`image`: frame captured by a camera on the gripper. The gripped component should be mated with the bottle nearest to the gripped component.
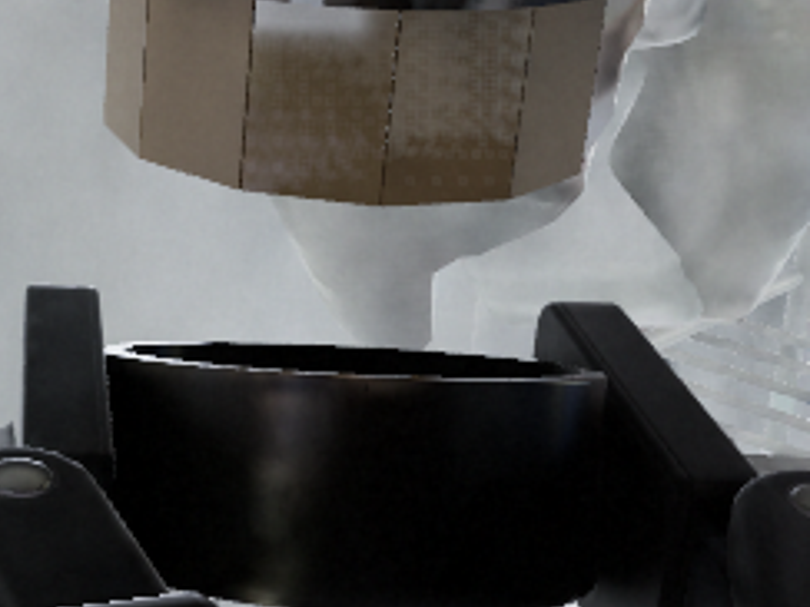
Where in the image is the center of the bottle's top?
(340, 133)

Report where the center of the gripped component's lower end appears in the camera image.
(345, 358)

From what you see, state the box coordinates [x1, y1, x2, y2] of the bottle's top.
[109, 76, 582, 205]

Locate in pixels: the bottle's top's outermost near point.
(331, 203)

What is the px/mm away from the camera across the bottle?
3.2

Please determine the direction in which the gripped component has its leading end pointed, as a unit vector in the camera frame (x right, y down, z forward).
[0.04, -1.00, 0.00]

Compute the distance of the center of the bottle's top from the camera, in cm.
14.5 cm

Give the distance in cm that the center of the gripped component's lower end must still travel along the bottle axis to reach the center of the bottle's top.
2.3 cm

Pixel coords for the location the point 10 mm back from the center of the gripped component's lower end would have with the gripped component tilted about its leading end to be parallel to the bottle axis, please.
(335, 458)

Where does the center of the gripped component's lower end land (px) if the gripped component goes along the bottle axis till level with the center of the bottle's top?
(369, 116)

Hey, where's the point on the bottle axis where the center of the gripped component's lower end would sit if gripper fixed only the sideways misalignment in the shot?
(316, 383)

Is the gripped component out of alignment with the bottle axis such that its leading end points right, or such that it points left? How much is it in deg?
3° left

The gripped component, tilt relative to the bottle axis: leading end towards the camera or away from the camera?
Away

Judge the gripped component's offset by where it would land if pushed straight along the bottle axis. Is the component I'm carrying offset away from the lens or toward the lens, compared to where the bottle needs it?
It's offset away from the lens.

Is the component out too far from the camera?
Yes
